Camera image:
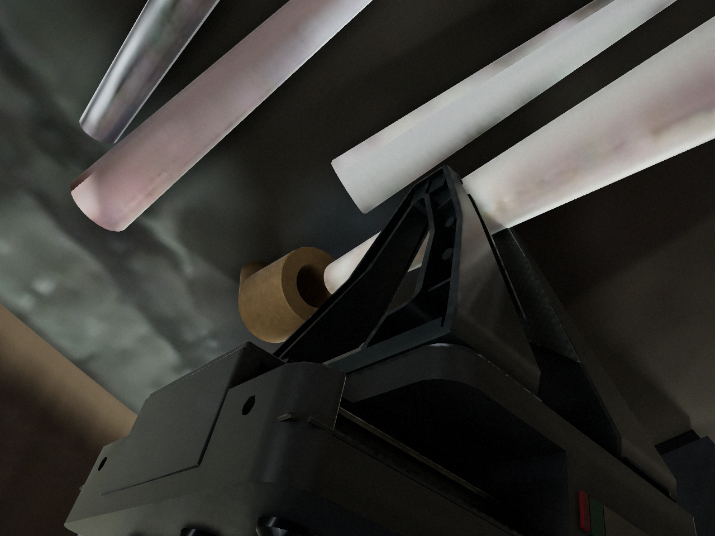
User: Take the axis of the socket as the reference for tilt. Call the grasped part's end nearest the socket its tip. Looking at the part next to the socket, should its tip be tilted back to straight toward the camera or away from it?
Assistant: Its tip should be tilted back away from the camera.

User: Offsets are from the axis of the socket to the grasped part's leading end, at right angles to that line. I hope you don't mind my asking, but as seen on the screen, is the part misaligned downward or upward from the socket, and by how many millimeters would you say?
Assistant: Downward, 2 mm

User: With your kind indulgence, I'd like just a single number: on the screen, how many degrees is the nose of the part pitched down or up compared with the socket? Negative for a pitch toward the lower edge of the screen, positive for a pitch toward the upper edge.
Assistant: -3°

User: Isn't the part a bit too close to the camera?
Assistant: Yes
